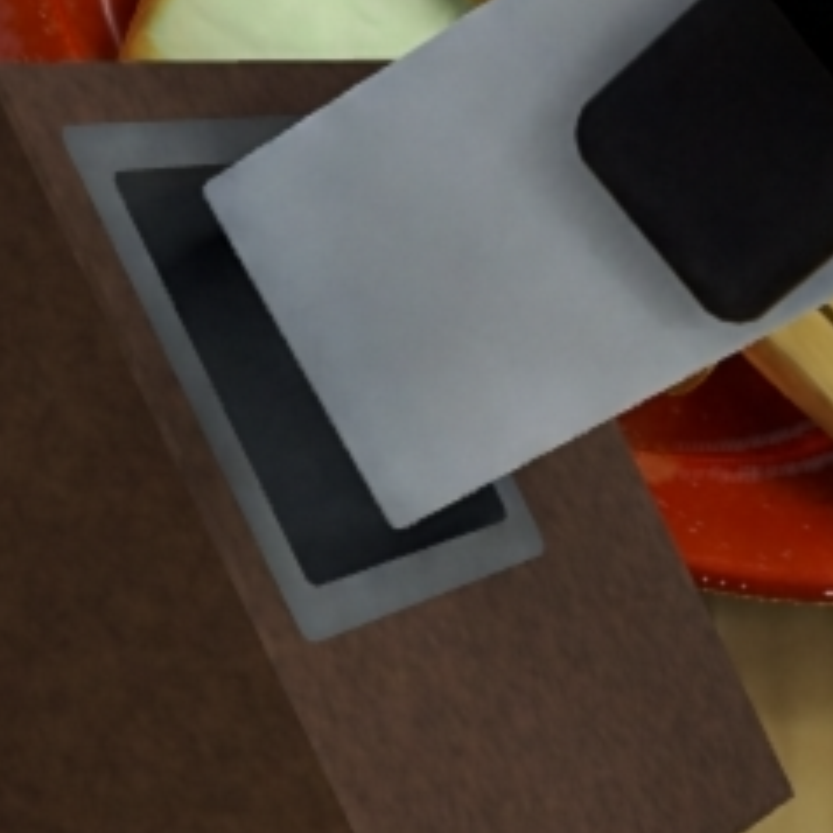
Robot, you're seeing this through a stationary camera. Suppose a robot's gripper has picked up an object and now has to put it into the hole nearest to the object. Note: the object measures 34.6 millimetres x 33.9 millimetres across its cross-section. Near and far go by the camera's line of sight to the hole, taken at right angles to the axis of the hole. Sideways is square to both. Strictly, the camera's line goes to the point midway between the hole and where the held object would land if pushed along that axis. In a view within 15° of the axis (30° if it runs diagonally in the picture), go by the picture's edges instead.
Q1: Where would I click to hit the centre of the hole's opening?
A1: (324, 357)
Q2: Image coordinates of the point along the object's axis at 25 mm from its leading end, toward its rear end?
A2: (590, 198)
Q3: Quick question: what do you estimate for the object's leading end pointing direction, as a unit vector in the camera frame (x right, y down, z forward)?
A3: [-0.79, 0.37, 0.48]
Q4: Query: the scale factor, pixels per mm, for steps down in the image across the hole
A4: 11.1
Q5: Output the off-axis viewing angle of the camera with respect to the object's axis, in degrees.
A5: 62°
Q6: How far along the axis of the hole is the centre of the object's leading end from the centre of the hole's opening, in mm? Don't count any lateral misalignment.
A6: 2.0 mm
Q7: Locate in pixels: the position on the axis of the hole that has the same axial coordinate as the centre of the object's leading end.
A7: (340, 348)
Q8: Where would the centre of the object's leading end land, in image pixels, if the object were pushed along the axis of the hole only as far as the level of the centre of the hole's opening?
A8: (359, 333)
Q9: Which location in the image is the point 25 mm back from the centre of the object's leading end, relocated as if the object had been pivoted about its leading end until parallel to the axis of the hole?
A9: (589, 198)
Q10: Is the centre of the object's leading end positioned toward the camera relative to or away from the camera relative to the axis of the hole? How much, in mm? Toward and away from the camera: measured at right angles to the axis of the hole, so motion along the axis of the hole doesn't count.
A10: away, 8.0 mm
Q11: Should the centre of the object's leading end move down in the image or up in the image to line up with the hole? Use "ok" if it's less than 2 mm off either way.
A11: ok
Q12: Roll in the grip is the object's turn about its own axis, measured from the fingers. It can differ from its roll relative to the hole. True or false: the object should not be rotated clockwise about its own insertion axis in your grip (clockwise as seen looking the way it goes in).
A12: True
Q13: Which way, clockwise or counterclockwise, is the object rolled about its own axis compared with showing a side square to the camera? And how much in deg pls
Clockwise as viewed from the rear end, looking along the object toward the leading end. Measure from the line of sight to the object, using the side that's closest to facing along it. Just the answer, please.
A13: clockwise, 2°
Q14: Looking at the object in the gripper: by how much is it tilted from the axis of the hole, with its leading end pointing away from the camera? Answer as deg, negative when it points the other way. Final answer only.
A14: -1
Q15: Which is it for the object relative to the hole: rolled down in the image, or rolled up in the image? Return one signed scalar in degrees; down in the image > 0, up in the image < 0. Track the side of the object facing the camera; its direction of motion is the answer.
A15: 7
